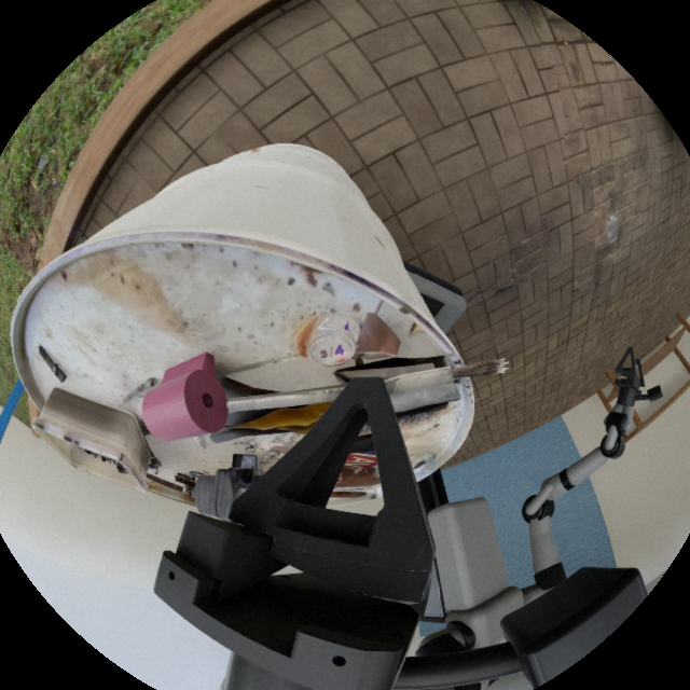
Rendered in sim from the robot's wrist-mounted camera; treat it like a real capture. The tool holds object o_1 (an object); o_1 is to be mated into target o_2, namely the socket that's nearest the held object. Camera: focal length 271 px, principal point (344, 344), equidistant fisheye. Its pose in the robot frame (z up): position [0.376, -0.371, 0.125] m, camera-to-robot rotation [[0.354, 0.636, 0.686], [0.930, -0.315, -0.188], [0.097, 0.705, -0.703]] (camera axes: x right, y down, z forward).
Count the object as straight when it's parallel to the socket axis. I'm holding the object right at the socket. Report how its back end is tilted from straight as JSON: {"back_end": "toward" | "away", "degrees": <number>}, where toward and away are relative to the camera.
{"back_end": "toward", "degrees": 3}
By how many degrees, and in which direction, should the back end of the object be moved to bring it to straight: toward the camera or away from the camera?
3°, away from the camera
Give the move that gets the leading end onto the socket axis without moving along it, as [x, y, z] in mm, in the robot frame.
[-1.0, 0.0, -7.6]
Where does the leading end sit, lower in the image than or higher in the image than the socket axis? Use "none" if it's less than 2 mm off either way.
lower
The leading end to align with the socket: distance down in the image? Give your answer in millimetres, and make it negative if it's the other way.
-6.3
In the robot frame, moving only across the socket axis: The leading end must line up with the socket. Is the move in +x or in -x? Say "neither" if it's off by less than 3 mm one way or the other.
neither
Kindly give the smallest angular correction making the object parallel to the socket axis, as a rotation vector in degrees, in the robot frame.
[-8, 0, 4]
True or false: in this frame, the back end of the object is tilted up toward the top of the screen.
False
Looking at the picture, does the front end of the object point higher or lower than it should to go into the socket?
higher
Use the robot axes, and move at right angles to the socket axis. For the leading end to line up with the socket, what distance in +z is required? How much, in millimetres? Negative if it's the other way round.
-7.6
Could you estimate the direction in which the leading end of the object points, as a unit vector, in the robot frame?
[-0.07, -0.99, -0.14]
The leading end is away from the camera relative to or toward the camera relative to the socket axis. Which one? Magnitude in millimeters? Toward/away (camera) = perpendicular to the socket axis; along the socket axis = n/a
toward, 4.4 mm
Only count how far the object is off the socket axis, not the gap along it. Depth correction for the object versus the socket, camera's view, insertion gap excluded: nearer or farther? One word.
farther
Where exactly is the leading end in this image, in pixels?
(229, 405)
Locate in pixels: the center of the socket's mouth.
(207, 400)
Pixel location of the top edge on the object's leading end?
(228, 398)
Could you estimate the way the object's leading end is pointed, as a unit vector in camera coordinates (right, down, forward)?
[-0.96, 0.17, 0.24]
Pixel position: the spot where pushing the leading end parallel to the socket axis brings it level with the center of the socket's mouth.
(206, 411)
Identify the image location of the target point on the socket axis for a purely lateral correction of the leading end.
(230, 393)
